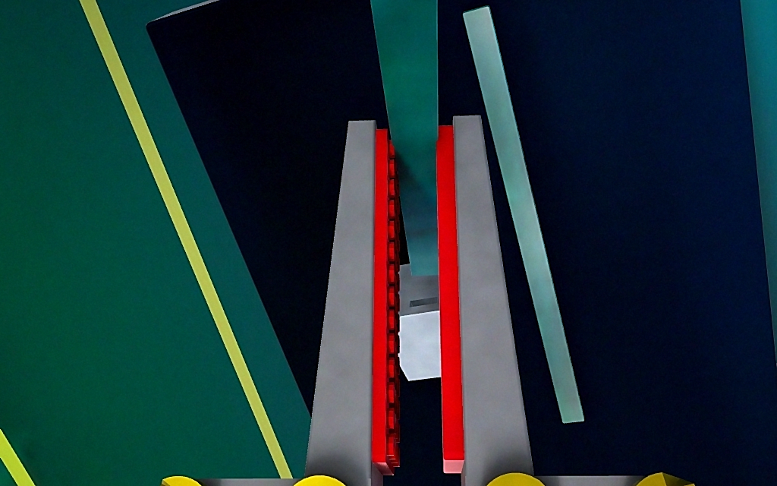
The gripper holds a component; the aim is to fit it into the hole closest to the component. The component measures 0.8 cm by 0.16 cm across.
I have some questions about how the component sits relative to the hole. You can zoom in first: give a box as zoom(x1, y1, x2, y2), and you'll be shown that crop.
zoom(350, 170, 510, 330)
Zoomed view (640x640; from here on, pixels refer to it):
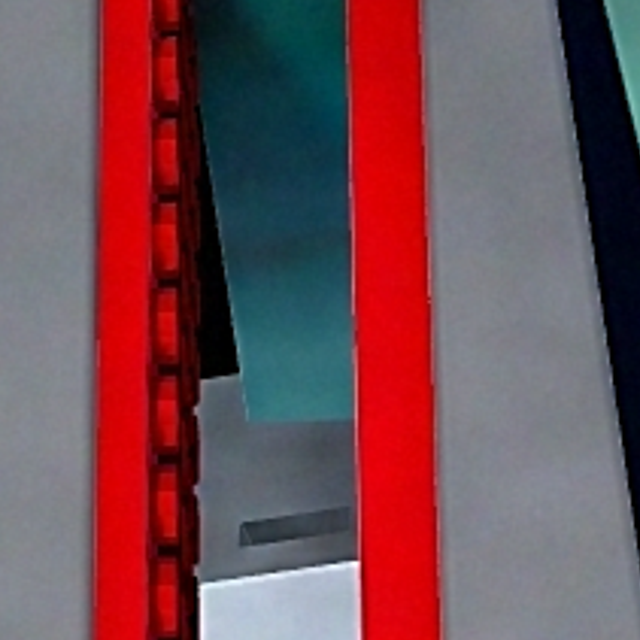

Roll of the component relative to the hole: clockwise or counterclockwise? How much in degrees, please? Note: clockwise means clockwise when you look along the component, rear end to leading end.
0°

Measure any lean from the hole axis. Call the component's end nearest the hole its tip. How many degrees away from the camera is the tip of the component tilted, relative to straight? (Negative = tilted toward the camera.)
33°

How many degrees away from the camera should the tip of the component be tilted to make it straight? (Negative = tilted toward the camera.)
-33°

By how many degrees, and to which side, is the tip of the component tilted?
4° to the left

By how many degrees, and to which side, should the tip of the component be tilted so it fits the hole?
4° to the right

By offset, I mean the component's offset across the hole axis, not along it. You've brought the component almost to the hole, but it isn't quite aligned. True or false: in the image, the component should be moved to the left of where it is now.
True

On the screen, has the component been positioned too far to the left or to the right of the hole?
It has been positioned too far to the right.

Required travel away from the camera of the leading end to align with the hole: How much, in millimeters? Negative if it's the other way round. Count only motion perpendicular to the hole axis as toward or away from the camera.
+1.9

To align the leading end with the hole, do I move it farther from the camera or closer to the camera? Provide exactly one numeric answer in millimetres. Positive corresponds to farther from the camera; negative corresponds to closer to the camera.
+1.9
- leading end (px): (301, 410)
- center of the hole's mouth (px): (294, 527)
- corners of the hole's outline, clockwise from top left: (240, 523), (350, 505), (349, 531), (237, 548)
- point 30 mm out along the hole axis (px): (165, 258)
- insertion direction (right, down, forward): [0.33, 0.68, 0.65]
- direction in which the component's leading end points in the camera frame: [0.07, 0.28, 0.96]
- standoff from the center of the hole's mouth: 12.7 mm
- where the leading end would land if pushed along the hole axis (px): (351, 519)
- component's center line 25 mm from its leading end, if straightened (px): (191, 169)
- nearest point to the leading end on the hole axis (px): (242, 419)
